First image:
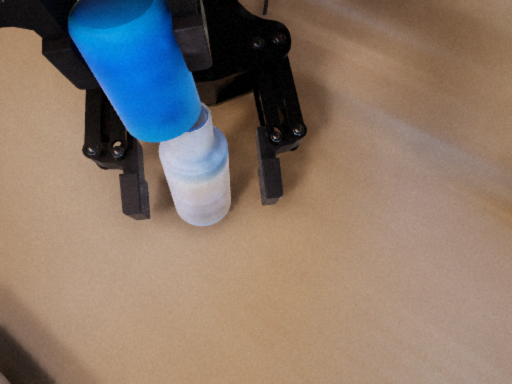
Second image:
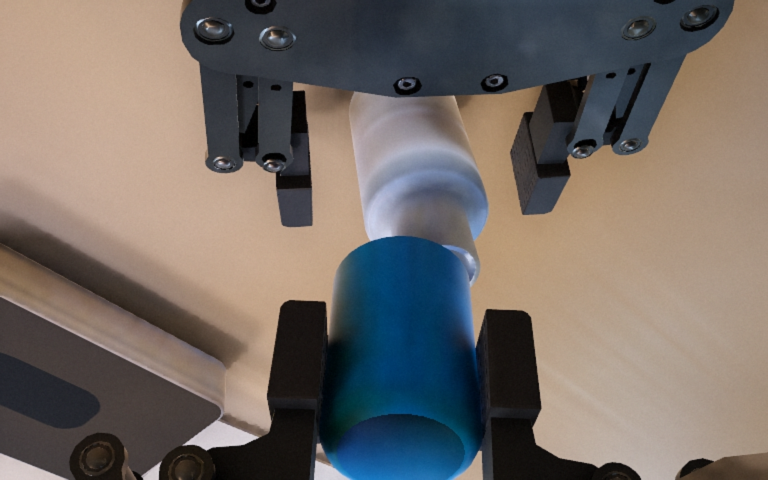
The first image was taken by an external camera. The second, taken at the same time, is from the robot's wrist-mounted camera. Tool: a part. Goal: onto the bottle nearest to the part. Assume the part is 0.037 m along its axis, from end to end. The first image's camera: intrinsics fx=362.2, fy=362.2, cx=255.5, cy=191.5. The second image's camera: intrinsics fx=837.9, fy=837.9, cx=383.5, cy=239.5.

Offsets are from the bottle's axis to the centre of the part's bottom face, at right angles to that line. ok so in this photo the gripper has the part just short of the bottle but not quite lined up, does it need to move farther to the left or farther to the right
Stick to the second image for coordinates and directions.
farther to the right

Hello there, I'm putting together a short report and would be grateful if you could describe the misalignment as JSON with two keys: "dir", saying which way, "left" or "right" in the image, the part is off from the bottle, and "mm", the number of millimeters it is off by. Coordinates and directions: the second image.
{"dir": "left", "mm": 7.8}

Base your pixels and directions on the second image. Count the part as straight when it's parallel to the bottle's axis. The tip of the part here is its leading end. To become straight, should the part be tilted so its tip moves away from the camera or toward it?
It should be tilted so its tip moves toward the camera.

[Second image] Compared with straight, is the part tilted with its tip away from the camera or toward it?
It's tilted with its tip away from the camera.

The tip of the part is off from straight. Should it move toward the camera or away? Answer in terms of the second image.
toward

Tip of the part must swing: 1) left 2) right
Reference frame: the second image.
1
